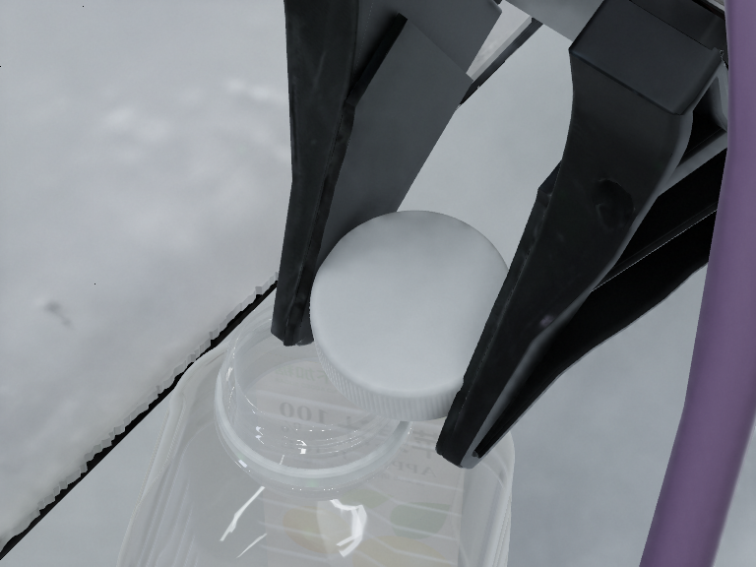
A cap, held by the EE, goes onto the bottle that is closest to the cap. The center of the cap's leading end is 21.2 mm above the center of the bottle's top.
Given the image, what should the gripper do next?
Swing the cap's back end 5 degrees right and 12 degrees away from the camera, pivoting on its bottom. Shift the cap 20.1 mm left and 7.3 mm away from the camera. Then push it straight on.
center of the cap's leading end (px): [415, 326]
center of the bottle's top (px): [313, 358]
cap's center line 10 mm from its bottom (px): [412, 305]
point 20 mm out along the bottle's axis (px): [311, 299]
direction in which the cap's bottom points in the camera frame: [0.08, 0.41, 0.91]
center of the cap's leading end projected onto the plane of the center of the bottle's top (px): [414, 388]
